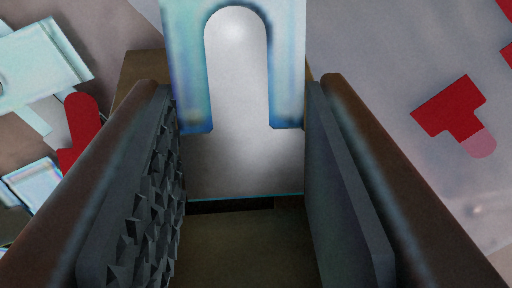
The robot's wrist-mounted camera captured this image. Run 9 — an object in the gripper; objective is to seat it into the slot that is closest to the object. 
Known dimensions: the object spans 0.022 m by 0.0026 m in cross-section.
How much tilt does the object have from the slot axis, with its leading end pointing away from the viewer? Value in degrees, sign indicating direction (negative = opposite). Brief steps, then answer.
If it were straight, the object would be seen about 48° from end-on
It's seen about 49° from end-on
Its tail end leans 49 - 48 = 1° away from the viewer, so its leading end points toward the viewer
Answer: -1

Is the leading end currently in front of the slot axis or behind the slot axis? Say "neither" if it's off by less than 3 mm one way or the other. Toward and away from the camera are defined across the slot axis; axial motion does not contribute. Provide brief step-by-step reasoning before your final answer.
Leading end at [245, 196], slot at [216, 206]
Gap along the axis ≈ 2.6 mm
Pushed straight in, it lands at [246, 206]
Its miss has a component of 2.5 px toward the viewer
Scale that way ≈ 3.54 px/mm
Offset = 2.5 / 3.54 = 0.7 mm
Answer: neither

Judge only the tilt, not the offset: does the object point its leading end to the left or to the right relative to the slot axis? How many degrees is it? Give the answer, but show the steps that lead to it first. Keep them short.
Leading end at [245, 196]
30 mm back along its center line: [236, 53]
If it were straight, that would be at [238, 55]
The difference has a component of 2.4 px to the left
At about 6.34 px/mm, that's 2.4 / 6.34 = 0.4 mm
Its tail end leans asin(0.4 / 30) = 1° that way, so its leading end points to the right
Answer: right, 1 degree
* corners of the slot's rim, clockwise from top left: [157, 204], [273, 195], [276, 208], [155, 217]
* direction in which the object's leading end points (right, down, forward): [0.04, 0.82, 0.58]
